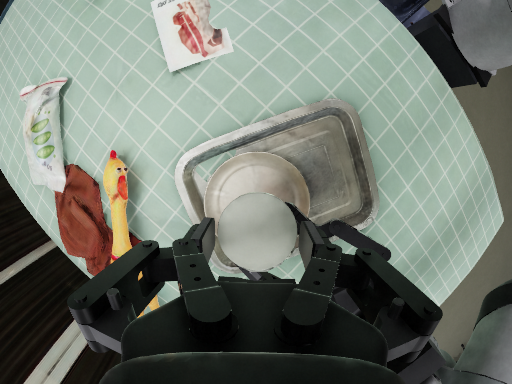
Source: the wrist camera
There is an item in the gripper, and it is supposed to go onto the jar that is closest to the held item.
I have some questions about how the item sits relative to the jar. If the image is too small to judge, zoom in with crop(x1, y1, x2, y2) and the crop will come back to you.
crop(180, 140, 360, 320)
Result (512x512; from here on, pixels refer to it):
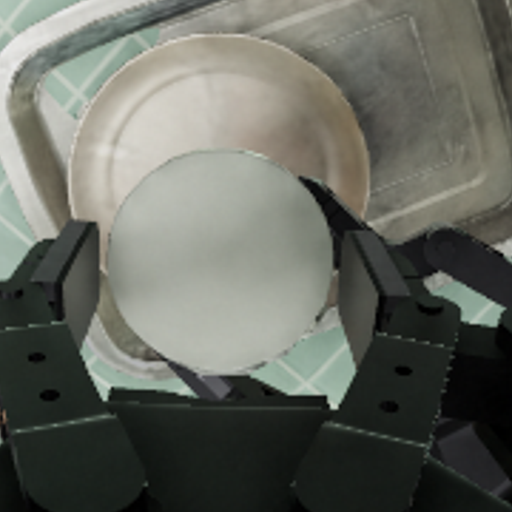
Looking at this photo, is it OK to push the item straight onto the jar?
No. Tilt the item's back end 11 degrees farther from the camera, pivoting on its leading end. Shift the item 1.3 mm left and 15.4 mm farther from the camera. Then slide it straight on.
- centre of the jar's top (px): (224, 300)
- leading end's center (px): (227, 258)
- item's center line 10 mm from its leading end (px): (227, 267)
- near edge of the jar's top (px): (220, 219)
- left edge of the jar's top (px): (138, 303)
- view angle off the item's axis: 13 degrees
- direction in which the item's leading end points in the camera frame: [0.01, -0.05, 1.00]
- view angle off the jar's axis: 27 degrees
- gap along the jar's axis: 7.4 mm
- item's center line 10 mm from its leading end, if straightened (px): (228, 275)
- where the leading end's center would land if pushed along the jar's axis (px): (226, 247)
